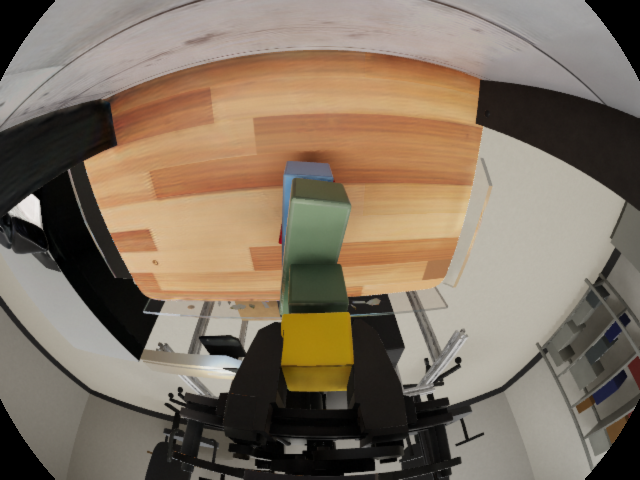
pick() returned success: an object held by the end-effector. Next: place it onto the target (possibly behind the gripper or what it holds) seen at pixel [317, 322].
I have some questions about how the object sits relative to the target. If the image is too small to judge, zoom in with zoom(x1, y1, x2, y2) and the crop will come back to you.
zoom(220, 240, 380, 400)
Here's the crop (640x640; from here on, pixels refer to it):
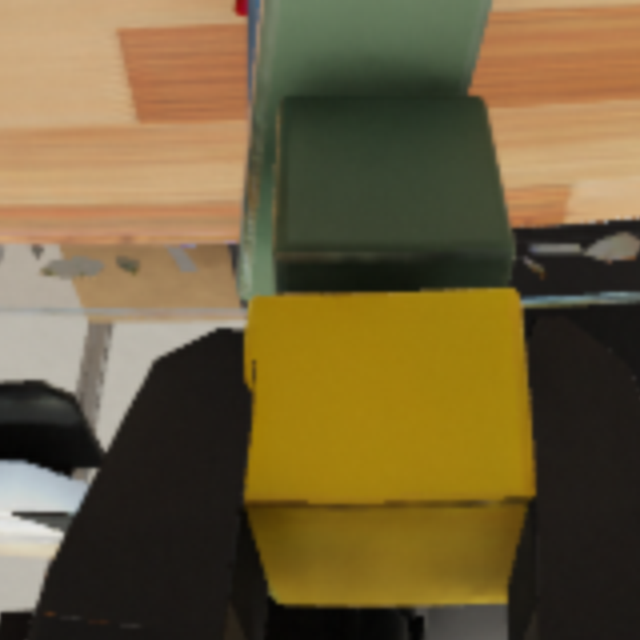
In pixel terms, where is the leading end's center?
(393, 363)
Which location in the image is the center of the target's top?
(391, 329)
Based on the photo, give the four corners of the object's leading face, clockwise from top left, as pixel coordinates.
(247, 290), (521, 282), (516, 419), (287, 424)
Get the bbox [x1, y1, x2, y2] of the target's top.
[270, 249, 519, 393]
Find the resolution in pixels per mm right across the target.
8.0
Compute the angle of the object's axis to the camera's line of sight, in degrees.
55.9°
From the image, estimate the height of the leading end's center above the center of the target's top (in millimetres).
6 mm
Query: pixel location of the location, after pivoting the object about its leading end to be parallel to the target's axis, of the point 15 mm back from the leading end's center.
(400, 471)
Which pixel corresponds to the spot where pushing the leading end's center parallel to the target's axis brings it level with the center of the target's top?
(390, 320)
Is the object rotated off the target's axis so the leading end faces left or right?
right
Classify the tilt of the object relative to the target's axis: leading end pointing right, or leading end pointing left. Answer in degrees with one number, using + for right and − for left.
3.9
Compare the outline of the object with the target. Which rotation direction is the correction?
Clockwise
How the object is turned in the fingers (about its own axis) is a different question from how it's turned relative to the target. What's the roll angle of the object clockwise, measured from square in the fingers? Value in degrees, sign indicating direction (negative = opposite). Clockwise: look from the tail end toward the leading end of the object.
-3.9
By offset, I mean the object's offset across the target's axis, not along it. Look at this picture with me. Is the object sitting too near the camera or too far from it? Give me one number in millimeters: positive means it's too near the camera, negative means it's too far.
+2 mm
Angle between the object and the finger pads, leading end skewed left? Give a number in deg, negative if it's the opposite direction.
0.1
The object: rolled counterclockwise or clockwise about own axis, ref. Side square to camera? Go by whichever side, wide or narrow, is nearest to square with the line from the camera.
counterclockwise
